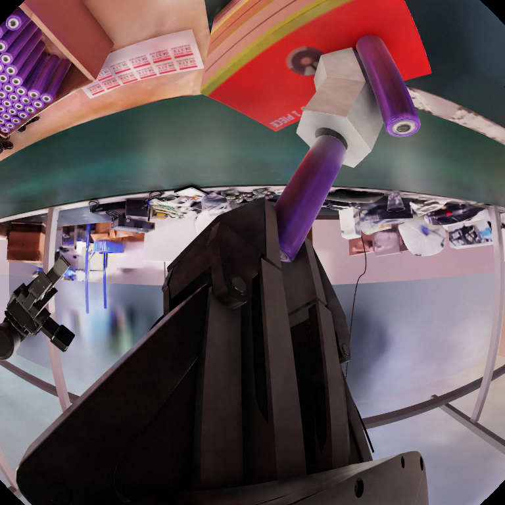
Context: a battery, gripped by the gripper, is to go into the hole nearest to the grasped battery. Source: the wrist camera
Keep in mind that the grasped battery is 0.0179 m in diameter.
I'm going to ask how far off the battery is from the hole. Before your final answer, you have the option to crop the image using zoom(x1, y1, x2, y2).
zoom(250, 80, 420, 250)
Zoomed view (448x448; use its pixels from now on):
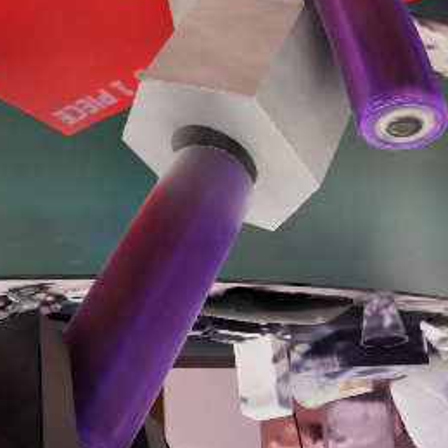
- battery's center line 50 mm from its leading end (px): (103, 375)
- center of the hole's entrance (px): (213, 159)
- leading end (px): (212, 178)
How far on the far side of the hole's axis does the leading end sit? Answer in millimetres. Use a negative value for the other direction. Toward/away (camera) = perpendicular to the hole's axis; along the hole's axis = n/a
-2
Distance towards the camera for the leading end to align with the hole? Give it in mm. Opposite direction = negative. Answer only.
-2
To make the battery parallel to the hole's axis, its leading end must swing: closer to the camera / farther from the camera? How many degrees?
closer, 12 degrees
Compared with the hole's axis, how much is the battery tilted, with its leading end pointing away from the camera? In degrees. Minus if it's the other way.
12
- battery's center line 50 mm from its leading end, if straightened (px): (90, 390)
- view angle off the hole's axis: 55 degrees
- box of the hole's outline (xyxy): [170, 125, 257, 191]
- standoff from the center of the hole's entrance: 6 mm
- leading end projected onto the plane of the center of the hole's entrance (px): (223, 159)
